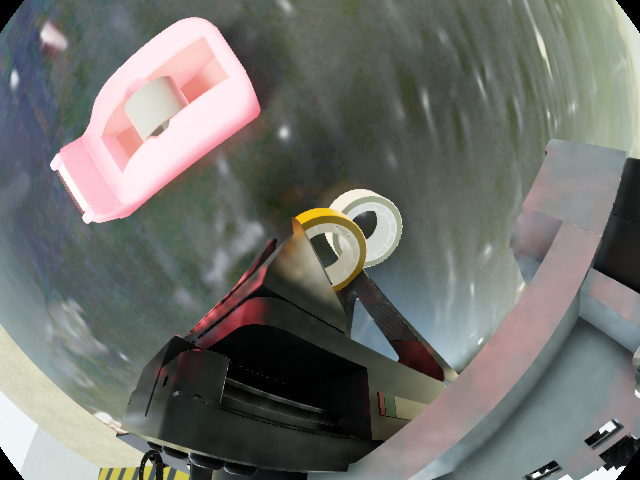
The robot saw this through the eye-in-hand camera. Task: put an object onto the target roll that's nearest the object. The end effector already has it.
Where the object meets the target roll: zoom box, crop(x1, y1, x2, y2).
crop(140, 120, 450, 430)
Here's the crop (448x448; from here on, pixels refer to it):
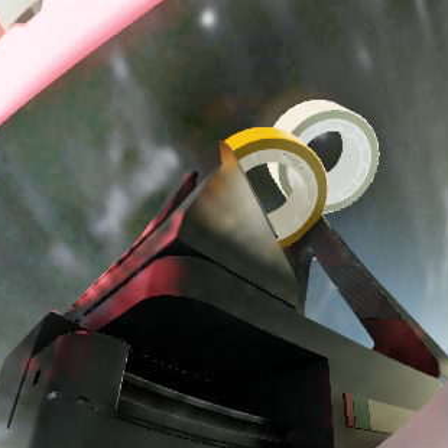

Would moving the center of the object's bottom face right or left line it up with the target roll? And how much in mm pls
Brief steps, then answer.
Leading end at (260, 184), target roll at (330, 163)
Gap along the axis ≈ 1.0 mm
Pushed straight on, it lands at (259, 183)
Its miss has a component of 70.8 px left
Scale that way ≈ 2.61 px/mm
Offset = 70.8 / 2.61 = 27.1 mm
Answer: right, 27.1 mm

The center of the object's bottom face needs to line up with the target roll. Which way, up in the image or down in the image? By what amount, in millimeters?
up, 5.4 mm

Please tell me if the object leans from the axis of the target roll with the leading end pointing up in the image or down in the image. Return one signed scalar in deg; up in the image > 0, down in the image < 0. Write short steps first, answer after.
Leading end at (260, 184)
10 mm back along its center line: (267, 196)
If it were straight, that would be at (266, 195)
The difference has a component of 0.2 px down in the image
At about 2.7 px/mm, that's 0.2 / 2.7 = 0.1 mm
Its tail end leans asin(0.1 / 10) = 1° that way, so its leading end points up in the image
Answer: +1

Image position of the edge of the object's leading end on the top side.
(260, 126)

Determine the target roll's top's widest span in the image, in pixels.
111 px

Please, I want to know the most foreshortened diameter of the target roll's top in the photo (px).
95 px

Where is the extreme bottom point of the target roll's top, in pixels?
(326, 213)

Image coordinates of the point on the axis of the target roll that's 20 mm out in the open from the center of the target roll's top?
(353, 184)

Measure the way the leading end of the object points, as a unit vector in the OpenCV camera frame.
[-0.22, -0.37, 0.90]

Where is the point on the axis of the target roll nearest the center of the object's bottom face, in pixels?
(331, 164)

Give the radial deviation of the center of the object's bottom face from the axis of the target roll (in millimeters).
27.7 mm
